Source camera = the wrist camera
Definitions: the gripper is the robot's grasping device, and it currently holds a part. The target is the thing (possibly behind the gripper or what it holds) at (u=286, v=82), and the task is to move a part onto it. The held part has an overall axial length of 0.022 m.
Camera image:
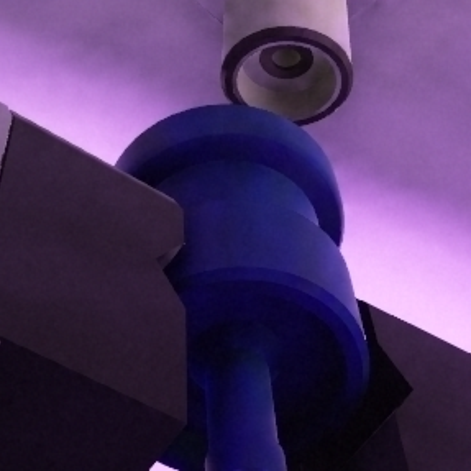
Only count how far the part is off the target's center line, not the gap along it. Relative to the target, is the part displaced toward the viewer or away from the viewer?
Away from the viewer
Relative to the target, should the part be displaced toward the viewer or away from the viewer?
Toward the viewer
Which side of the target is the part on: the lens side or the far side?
the far side
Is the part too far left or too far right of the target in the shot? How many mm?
Left, 4 mm
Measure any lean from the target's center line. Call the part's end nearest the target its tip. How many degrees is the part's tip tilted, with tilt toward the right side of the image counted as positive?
-5°
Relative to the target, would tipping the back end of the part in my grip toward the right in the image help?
No
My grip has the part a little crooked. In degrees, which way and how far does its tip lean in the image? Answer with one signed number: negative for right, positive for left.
5°
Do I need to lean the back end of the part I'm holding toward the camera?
No.
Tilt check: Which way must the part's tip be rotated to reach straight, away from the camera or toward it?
The tip must be rotated 14° toward the camera.
